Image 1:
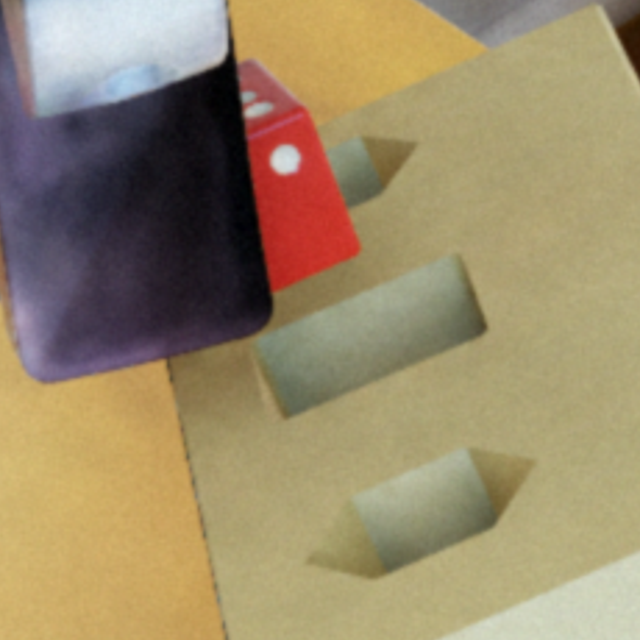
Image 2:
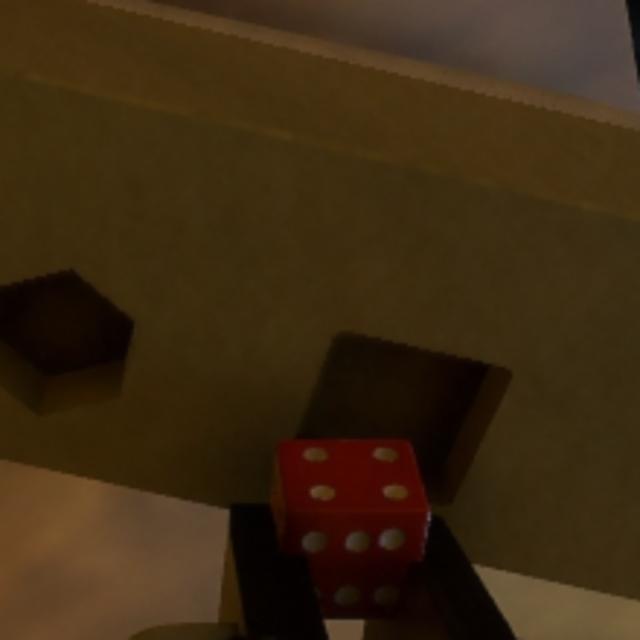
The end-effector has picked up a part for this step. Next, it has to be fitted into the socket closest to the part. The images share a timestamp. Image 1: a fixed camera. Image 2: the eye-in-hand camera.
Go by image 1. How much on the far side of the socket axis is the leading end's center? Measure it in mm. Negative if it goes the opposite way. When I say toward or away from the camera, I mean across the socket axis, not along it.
5.8
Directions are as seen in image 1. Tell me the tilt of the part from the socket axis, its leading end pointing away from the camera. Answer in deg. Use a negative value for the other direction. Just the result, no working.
5
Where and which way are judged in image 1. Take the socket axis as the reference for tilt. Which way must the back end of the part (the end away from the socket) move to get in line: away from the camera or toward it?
Away from the camera
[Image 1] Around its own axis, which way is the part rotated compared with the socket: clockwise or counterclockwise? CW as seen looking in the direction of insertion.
counterclockwise
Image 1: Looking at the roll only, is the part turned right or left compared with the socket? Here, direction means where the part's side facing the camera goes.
right
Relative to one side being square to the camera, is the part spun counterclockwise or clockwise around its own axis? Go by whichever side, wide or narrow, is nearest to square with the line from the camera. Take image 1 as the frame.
counterclockwise
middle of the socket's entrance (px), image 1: (366, 337)
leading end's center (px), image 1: (262, 260)
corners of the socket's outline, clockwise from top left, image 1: (248, 342), (459, 249), (489, 331), (270, 428)
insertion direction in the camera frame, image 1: [0.37, 0.83, 0.41]
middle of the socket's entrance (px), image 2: (395, 422)
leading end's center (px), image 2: (336, 491)
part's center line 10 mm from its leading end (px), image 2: (349, 542)
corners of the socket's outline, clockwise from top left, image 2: (332, 328), (515, 369), (453, 509), (282, 471)
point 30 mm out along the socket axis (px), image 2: (414, 592)
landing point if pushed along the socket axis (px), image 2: (333, 450)
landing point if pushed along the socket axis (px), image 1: (299, 341)
